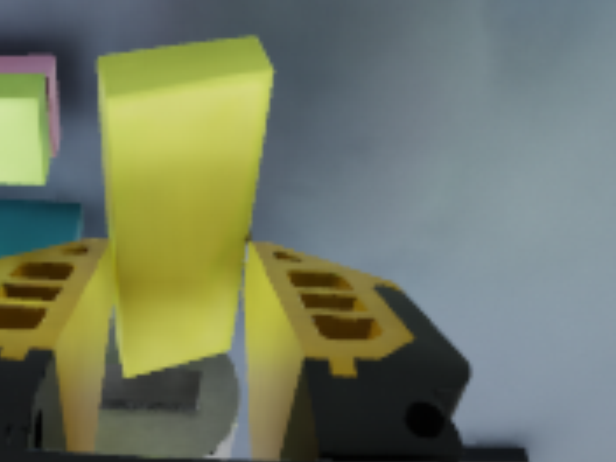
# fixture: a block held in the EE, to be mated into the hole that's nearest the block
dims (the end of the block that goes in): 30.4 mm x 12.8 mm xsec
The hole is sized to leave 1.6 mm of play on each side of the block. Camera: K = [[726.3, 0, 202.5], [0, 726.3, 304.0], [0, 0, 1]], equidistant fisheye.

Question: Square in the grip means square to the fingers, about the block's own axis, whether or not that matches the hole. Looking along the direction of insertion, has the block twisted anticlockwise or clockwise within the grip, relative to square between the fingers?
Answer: anticlockwise

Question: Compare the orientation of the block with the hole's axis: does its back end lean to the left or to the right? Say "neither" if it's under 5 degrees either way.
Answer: neither

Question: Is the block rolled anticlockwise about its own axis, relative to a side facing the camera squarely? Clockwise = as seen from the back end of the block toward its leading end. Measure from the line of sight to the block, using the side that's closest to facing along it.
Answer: Yes

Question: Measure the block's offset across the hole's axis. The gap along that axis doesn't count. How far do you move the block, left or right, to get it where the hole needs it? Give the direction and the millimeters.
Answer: 8.0 mm left

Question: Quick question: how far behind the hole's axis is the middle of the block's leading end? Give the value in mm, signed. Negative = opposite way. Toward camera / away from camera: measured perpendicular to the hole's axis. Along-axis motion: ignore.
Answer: 0.2

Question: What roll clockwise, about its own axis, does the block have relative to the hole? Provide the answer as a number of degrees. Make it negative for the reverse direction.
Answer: -19
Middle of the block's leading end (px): [173, 347]
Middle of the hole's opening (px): [144, 389]
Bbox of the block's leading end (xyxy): [116, 318, 230, 377]
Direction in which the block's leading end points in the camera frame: [-0.06, 0.57, 0.82]
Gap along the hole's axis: 21.7 mm
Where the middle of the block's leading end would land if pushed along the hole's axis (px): [171, 389]
